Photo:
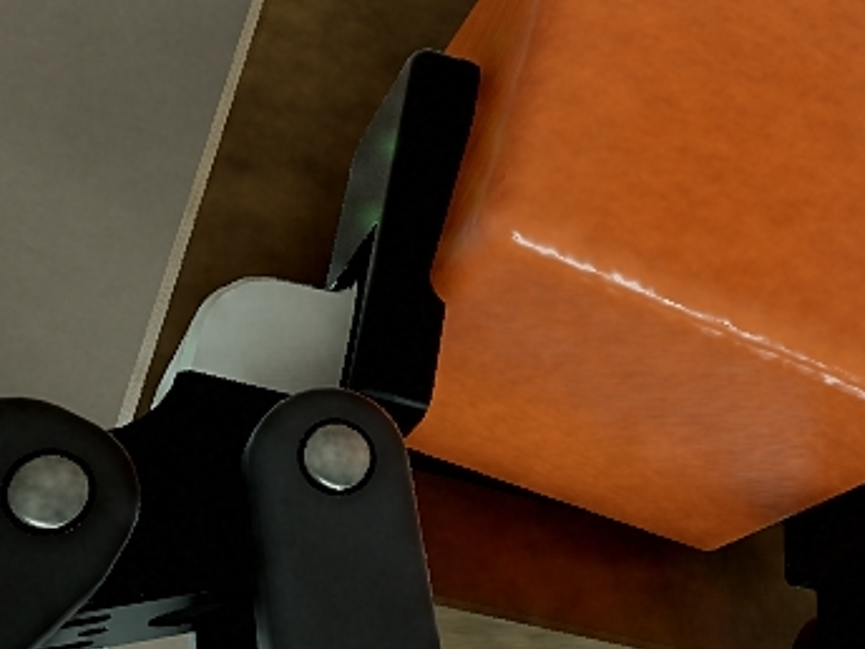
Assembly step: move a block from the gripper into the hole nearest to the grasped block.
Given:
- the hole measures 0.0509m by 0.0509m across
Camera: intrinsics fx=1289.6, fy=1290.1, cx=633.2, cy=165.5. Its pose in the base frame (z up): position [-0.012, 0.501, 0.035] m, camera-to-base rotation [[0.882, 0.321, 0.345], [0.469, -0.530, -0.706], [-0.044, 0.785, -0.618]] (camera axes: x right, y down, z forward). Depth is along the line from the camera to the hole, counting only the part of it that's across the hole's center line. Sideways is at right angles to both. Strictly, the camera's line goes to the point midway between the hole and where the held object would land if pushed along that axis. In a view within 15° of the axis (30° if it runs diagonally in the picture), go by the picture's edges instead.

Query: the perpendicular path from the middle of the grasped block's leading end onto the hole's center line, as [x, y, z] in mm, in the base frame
[1.9, 0.0, -1.9]

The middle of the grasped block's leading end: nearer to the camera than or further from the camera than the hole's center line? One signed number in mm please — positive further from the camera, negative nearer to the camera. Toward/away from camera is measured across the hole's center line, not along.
-2.6

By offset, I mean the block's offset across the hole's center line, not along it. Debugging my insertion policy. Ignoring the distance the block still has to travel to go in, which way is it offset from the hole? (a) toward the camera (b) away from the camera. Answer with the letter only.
a

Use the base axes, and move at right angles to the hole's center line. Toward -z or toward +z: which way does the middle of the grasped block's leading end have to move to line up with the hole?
-z

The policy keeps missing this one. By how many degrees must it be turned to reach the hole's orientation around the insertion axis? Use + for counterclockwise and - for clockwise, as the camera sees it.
5°

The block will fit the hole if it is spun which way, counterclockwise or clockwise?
counterclockwise

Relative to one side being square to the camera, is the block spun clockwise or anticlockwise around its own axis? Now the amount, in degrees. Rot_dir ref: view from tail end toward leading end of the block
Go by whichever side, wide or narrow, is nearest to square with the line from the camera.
31° anticlockwise

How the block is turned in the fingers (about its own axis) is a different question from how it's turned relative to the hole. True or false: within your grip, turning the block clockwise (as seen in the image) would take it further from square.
True

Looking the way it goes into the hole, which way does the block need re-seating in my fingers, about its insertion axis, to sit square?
Counterclockwise
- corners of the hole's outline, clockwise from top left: (403, 87), (738, 208), (741, 552), (329, 447)

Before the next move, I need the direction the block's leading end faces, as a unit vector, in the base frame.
[0.01, -1.00, -0.10]

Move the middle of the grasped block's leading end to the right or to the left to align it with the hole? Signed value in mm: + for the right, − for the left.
0.6

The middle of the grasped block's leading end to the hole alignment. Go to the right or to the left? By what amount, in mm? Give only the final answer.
0.6 mm right
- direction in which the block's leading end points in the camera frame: [-0.46, 0.45, 0.77]
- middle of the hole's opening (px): (565, 310)
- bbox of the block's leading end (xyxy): [314, 68, 756, 558]

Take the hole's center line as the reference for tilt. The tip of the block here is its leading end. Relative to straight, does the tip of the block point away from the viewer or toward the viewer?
away

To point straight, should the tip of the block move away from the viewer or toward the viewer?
toward
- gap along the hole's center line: 4.2 mm
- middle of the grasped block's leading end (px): (565, 303)
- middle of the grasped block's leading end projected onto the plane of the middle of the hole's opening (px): (550, 318)

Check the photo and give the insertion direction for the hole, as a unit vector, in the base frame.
[0.00, -1.00, 0.00]

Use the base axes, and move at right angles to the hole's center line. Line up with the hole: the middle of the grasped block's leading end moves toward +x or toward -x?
+x
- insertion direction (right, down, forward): [-0.47, 0.53, 0.71]
